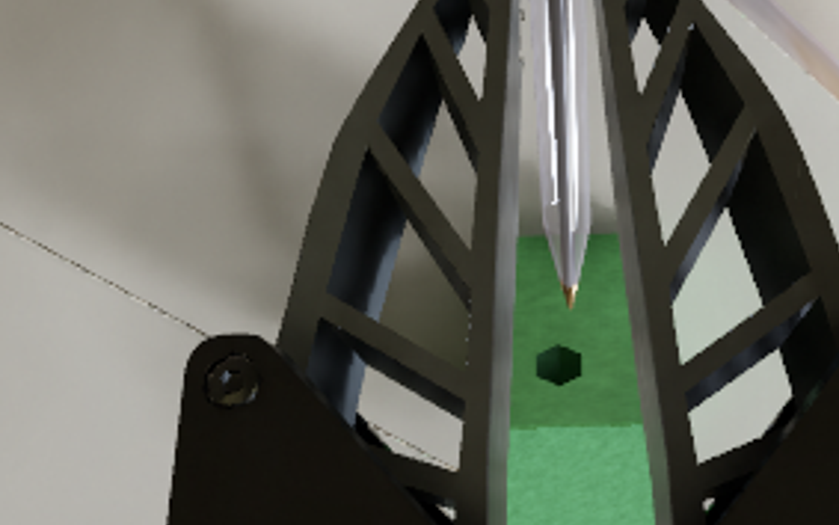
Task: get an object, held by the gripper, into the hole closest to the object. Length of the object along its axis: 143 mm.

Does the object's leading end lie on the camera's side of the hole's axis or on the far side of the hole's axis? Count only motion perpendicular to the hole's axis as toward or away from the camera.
camera's side

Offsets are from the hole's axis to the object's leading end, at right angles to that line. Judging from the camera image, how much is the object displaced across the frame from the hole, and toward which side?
2.2 mm toward the right
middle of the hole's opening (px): [558, 364]
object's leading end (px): [570, 307]
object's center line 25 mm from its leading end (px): [565, 188]
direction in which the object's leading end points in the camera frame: [0.04, 0.78, 0.62]
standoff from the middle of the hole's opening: 15.7 mm
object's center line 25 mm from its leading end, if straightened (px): [565, 187]
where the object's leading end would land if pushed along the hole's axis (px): [572, 373]
